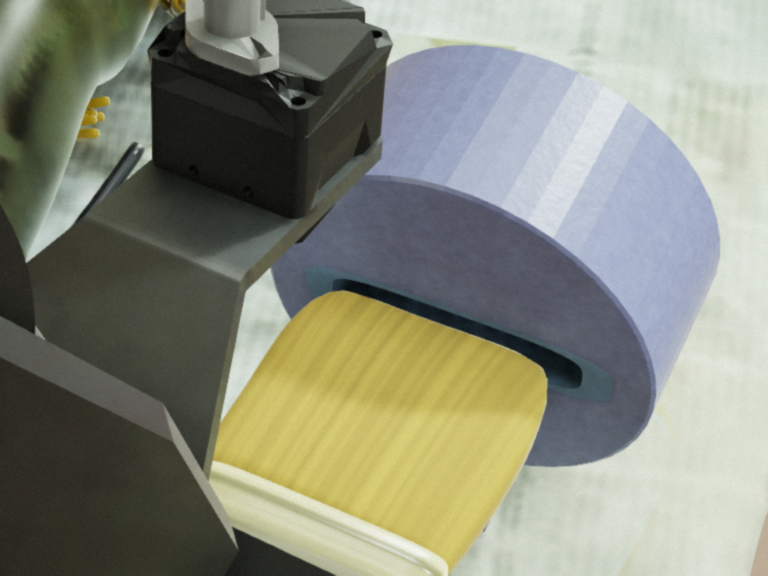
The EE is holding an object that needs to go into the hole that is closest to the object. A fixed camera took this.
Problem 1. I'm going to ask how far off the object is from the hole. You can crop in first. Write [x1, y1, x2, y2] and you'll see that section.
[200, 106, 670, 576]
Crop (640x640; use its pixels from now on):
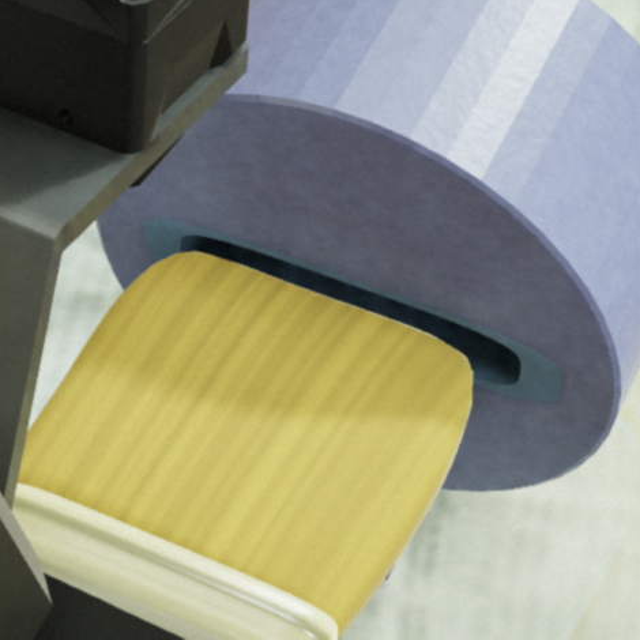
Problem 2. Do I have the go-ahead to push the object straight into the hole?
Not yet. Swing the object's back end 3 deg right and 7 deg to the far side, pivoting on its leading end. Shift the object 0.003 m right and 0.005 m to the far side. Then push it straight in.
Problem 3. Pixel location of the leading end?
[332, 300]
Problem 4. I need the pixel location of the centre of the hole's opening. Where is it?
[346, 308]
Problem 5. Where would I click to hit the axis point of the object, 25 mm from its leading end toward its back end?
[264, 404]
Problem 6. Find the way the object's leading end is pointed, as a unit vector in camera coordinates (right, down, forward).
[0.44, -0.62, 0.65]
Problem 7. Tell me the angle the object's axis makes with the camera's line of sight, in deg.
50
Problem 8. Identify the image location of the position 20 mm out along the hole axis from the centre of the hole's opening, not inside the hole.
[294, 400]
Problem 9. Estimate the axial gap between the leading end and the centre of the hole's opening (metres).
0.003
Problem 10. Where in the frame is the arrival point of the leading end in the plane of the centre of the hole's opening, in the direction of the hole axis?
[340, 286]
